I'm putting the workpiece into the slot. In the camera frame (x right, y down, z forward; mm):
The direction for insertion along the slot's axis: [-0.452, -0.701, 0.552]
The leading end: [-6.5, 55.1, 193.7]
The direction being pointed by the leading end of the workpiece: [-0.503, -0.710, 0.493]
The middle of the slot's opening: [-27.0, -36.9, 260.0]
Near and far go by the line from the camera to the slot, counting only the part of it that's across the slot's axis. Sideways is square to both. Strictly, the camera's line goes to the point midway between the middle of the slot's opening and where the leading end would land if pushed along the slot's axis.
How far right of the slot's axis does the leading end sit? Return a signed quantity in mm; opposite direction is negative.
-33

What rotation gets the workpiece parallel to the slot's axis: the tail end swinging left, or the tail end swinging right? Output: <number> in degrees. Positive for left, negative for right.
+3

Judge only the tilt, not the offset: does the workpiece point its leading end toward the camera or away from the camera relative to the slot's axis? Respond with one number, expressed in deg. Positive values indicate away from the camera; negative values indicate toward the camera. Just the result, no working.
-4
